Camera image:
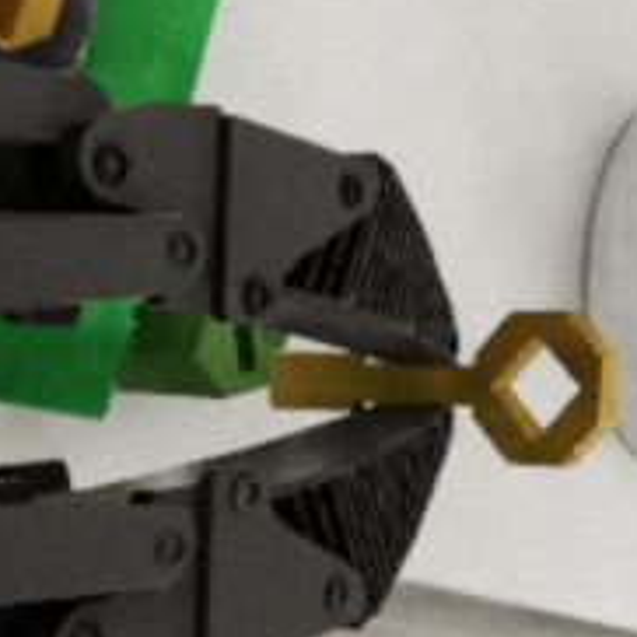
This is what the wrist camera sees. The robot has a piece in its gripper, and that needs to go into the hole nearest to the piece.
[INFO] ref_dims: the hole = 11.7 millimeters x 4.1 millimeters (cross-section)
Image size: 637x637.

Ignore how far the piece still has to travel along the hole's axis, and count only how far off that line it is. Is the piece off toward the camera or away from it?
toward

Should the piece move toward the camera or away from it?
away

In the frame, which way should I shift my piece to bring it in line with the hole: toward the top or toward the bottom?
top

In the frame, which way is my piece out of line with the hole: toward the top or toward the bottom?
bottom

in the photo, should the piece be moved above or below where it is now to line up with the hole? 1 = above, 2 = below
1

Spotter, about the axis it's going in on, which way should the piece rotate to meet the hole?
Counterclockwise

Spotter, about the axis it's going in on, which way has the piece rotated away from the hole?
Clockwise

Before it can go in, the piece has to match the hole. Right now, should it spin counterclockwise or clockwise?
counterclockwise

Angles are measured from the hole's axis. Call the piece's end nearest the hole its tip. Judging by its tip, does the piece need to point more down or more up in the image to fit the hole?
up
